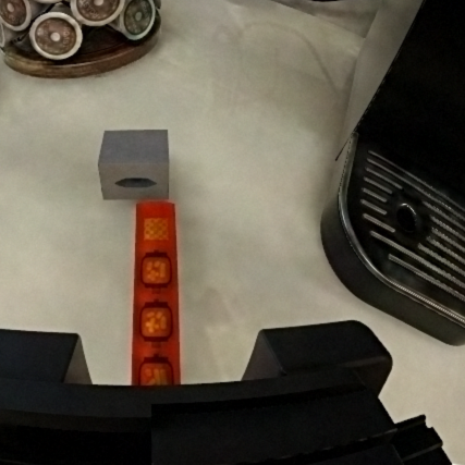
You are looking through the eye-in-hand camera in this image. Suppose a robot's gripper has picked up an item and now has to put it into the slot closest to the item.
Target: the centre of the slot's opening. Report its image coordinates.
(135, 182)
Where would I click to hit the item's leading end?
(155, 203)
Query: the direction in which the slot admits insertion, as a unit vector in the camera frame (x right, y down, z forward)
[0.00, -0.73, 0.69]
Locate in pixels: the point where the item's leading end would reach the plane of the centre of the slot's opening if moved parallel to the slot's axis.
(155, 194)
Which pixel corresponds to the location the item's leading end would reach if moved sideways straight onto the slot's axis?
(135, 191)
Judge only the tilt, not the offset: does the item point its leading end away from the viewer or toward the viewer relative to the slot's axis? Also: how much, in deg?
10° toward
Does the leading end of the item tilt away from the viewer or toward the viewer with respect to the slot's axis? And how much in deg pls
10° toward
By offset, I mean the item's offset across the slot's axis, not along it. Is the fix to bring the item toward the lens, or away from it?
Toward the lens, 8.6 mm.
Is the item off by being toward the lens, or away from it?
Away from the lens, 8.6 mm.
